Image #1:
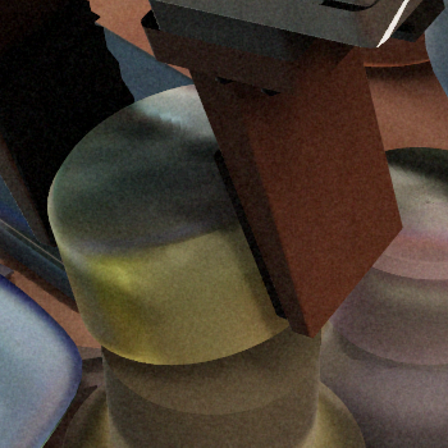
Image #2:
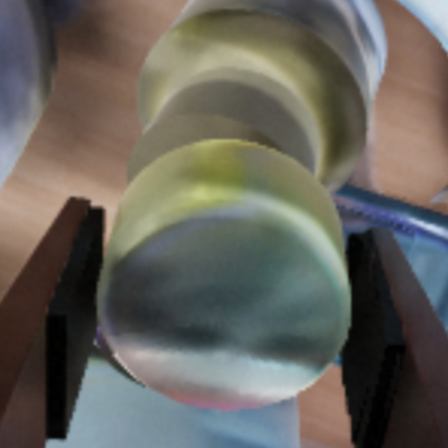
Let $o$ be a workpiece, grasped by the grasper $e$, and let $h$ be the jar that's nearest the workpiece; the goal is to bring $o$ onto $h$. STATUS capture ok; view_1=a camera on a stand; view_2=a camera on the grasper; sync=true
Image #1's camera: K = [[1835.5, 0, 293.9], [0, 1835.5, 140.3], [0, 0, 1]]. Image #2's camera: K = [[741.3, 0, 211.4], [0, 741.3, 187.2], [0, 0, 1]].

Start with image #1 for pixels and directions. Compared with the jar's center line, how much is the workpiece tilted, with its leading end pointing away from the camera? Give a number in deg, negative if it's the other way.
-2
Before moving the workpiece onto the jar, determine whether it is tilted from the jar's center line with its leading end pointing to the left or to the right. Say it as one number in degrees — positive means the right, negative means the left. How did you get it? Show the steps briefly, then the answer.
Leading end at [210, 264]
20 mm back along its center line: [181, 174]
If it were straight, that would be at [209, 173]
The difference has a component of 28.4 px to the left
At about 6.06 px/mm, that's 28.4 / 6.06 = 4.7 mm
Its back end leans asin(4.7 / 20) = 14° that way, so its leading end points to the right
=> +14
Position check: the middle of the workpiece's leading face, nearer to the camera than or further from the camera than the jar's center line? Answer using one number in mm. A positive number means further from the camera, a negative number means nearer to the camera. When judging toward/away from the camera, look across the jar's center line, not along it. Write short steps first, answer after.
Image #1: leading end at [210, 264], jar at [211, 332]
Image #2: leading end at [227, 247], jar at [213, 194]
Let g be the gap along the axis, d the offset away from image #1's camera, and s the offset to the right in image #1
s ≈ 0.0 mm
In image #1 it looks 11.5 mm out along the axis: 0.72 g + 0.69 d = 11.5
In image #2 it looks 6.9 mm across the axis (right is positive): 0.81 d - 0.58 s = 6.9
Solving: g = 7.8 mm, d = 8.5 mm
=> +8.5
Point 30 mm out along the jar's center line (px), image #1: [209, 196]
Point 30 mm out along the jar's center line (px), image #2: [170, 291]
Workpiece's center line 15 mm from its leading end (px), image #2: [225, 293]
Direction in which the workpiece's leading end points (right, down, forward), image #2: [0.05, -0.49, 0.87]
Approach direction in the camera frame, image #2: [0.26, -0.56, 0.78]
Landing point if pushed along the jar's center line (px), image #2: [236, 224]
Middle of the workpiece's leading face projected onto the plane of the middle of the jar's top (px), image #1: [211, 298]
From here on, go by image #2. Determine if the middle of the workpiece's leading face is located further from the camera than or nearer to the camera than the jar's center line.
Further
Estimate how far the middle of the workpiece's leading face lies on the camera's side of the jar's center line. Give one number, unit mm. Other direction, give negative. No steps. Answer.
-5.2
